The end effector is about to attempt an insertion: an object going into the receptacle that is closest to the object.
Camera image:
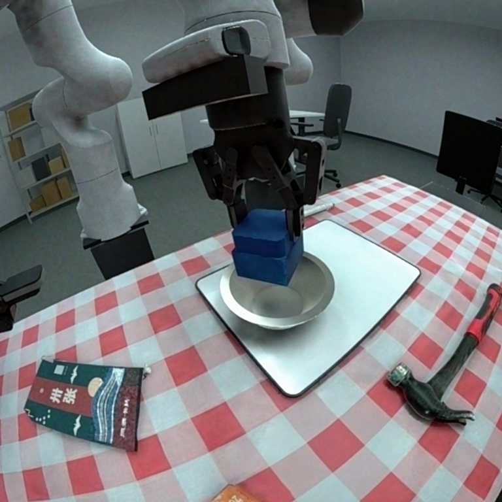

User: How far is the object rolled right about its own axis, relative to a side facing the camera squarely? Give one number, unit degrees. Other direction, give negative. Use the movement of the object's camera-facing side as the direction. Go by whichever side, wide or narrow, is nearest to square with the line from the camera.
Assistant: -28
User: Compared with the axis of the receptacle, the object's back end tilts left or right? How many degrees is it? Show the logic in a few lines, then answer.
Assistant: Leading end at [271, 264]
50 mm back along its center line: [266, 229]
If it were straight, that would be at [271, 229]
The difference has a component of 4.5 px left
At about 0.91 px/mm, that's 4.5 / 0.91 = 4.9 mm
Its back end leans asin(4.9 / 50) = 6° that way, so its leading end points right
=> Left, 6°
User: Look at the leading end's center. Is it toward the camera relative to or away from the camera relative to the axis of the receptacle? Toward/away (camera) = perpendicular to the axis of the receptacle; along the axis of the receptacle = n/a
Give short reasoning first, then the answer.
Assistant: Leading end at [271, 264], receptacle at [277, 279]
Gap along the axis ≈ 9.1 mm
Pushed straight in, it lands at [271, 269]
Its miss has a component of 9.9 px away from the camera
Scale that way ≈ 0.55 px/mm
Offset = 9.9 / 0.55 = 18.0 mm
=> Away
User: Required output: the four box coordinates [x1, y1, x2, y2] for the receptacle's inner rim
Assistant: [229, 251, 326, 318]
